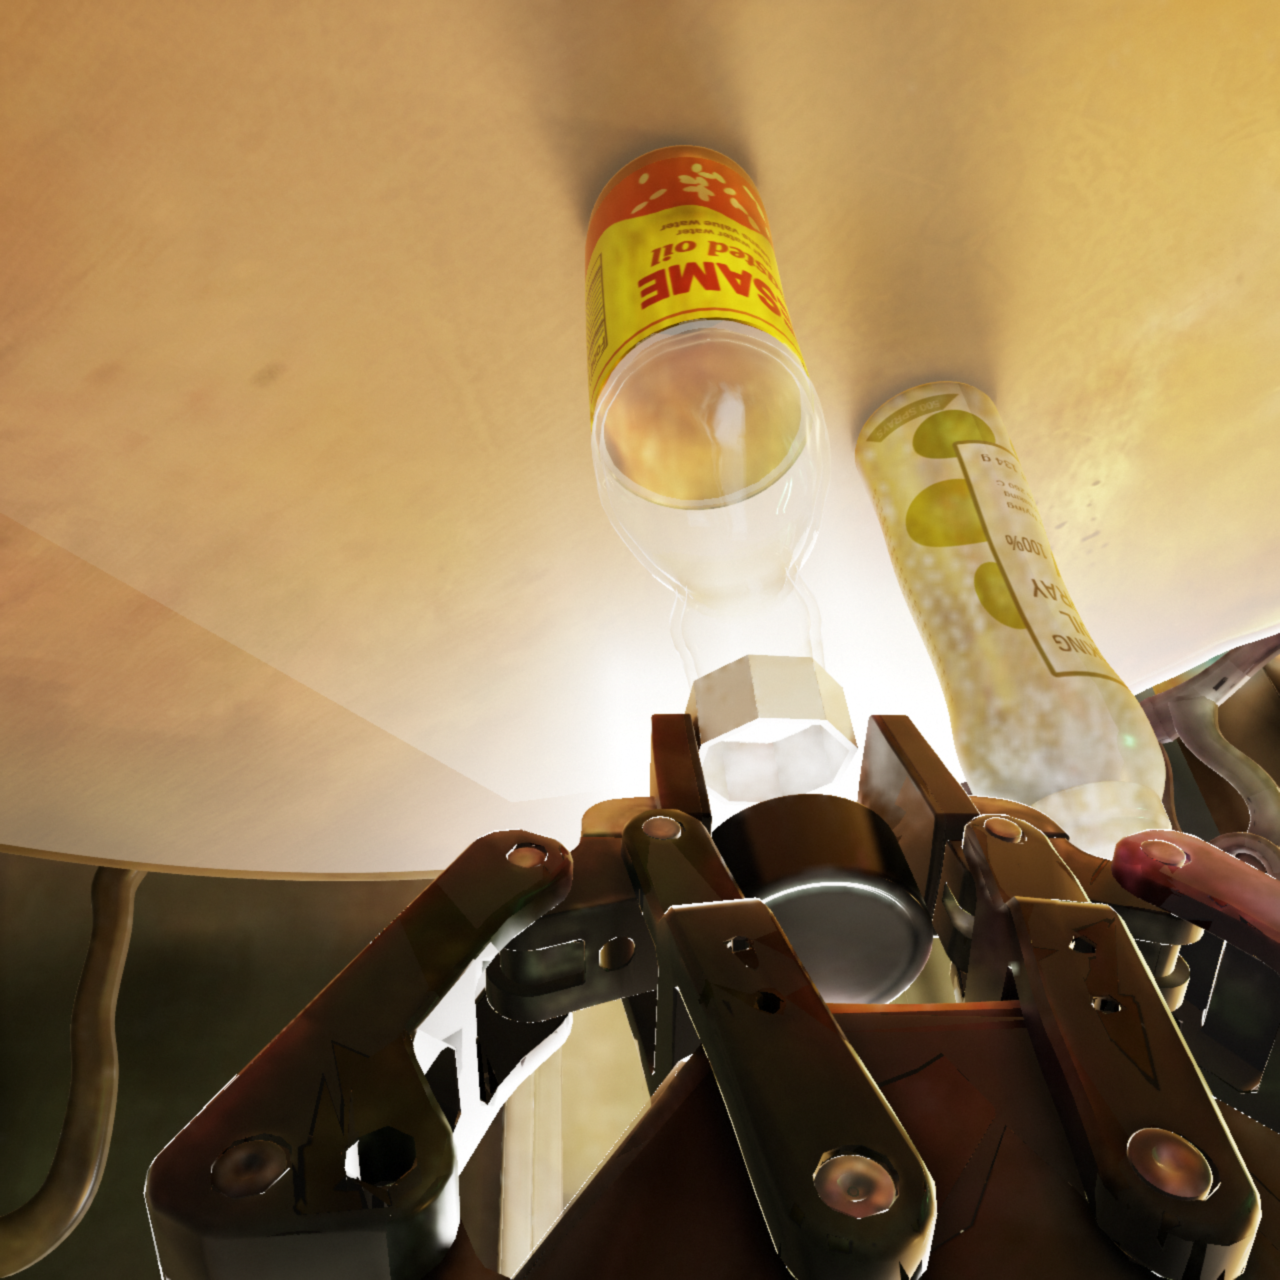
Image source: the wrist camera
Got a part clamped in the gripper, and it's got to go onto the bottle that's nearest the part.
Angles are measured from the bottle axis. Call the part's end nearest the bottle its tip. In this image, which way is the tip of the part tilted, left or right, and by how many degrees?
Left, 3 degrees
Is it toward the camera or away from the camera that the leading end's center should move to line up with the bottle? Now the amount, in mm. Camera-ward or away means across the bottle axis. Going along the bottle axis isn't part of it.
0.0 mm
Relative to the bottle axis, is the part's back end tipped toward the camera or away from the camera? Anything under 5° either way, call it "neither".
toward
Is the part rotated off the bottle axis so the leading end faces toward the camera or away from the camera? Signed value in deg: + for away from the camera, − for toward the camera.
17
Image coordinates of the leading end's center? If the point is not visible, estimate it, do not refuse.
(793,872)
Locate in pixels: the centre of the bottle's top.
(773,764)
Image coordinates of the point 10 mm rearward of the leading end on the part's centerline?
(805,920)
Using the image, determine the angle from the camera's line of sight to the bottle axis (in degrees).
58°
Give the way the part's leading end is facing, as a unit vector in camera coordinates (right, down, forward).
[-0.05, -0.53, 0.85]
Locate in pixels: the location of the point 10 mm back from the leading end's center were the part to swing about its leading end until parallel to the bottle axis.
(804,931)
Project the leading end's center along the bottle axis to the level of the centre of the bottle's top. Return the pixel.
(774,764)
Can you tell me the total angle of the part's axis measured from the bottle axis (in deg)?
18°
